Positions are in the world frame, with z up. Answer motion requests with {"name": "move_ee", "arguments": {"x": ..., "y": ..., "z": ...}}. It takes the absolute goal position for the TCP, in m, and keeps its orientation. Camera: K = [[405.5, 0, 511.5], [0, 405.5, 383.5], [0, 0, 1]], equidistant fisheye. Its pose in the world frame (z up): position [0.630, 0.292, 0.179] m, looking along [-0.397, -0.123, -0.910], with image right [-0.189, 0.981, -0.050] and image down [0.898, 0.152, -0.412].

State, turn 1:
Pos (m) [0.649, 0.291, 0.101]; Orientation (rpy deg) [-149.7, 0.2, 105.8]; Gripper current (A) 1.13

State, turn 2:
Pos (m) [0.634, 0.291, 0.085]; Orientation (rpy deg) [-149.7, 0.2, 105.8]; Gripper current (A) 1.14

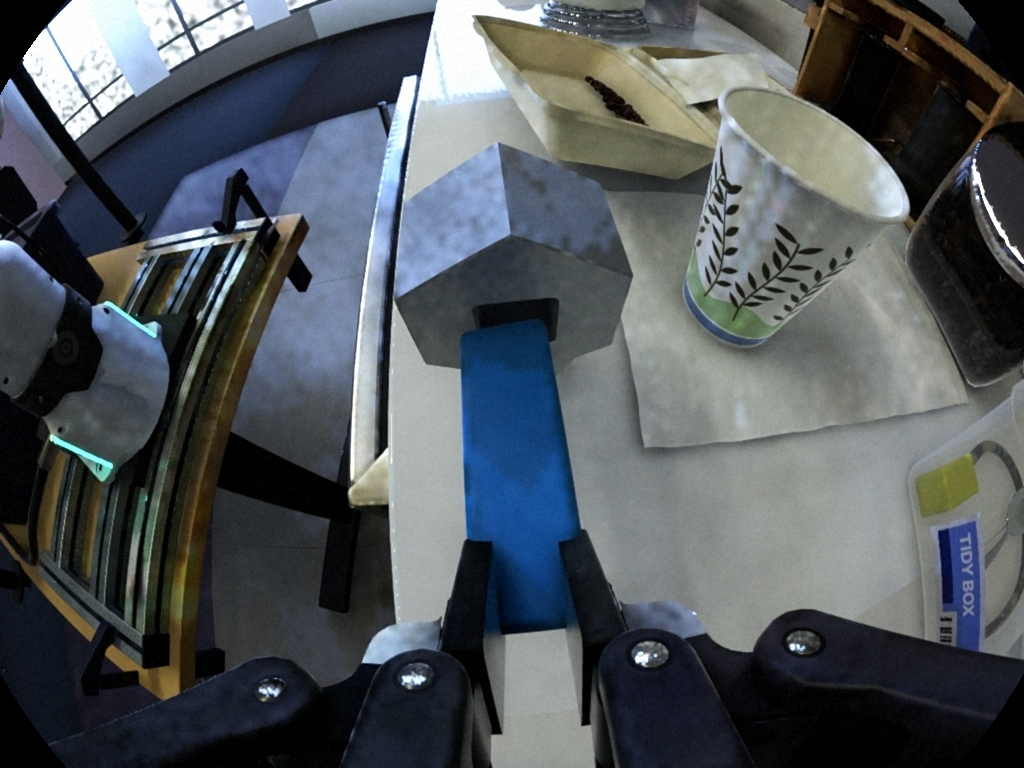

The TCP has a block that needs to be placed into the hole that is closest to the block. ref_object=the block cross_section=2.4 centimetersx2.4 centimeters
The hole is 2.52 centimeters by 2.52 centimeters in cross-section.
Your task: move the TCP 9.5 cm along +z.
{"name": "move_ee", "arguments": {"x": 0.634, "y": 0.291, "z": 0.180}}

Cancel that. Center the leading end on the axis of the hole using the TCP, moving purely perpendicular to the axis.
{"name": "move_ee", "arguments": {"x": 0.633, "y": 0.294, "z": 0.085}}
